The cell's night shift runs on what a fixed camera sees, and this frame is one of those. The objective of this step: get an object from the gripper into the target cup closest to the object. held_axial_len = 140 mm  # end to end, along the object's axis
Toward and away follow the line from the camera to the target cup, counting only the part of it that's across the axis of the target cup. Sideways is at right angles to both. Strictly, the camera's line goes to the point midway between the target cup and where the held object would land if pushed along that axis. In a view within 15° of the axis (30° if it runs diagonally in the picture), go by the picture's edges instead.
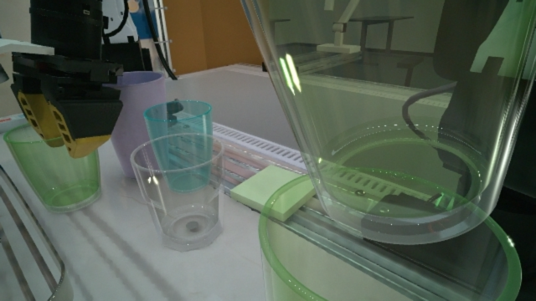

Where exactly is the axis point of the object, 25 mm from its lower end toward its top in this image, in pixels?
[394, 123]
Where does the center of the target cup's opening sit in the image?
[376, 221]
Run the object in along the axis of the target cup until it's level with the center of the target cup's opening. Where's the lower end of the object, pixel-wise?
[395, 203]
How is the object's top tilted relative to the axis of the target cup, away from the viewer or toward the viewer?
toward
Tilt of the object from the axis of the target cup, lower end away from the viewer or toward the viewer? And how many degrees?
11° away
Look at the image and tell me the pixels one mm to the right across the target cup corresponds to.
3.0
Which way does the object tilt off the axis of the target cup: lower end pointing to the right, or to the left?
right
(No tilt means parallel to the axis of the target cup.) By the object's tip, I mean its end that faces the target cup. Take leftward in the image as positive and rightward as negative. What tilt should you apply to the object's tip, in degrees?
11°
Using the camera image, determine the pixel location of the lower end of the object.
[399, 182]
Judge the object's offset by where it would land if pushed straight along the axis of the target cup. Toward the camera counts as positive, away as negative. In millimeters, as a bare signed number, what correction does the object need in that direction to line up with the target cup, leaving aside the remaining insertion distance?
14.3
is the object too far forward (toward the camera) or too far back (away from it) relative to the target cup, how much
too far back, 14.3 mm
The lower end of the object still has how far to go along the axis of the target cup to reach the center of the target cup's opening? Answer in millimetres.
9.3 mm
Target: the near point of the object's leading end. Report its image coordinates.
[394, 246]
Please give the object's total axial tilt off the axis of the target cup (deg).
15
